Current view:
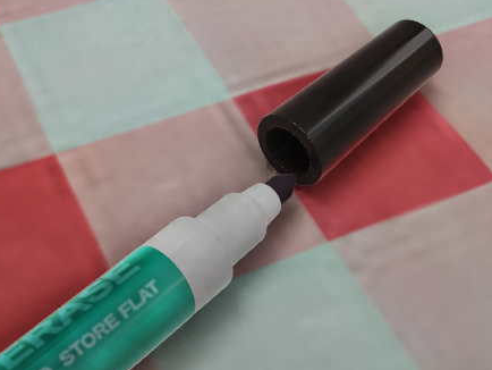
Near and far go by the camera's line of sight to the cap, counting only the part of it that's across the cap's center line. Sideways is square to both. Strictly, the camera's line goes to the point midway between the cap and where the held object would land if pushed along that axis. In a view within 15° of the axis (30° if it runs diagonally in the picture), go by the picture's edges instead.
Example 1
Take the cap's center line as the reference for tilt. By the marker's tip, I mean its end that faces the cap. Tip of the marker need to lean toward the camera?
Yes
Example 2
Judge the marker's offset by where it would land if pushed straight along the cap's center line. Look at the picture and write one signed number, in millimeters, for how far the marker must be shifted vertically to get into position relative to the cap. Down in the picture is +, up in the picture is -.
-4.5 mm
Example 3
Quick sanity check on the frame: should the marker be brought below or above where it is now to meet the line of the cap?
Above
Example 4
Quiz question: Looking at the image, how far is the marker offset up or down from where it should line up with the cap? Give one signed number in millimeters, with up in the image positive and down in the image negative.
-4.5 mm
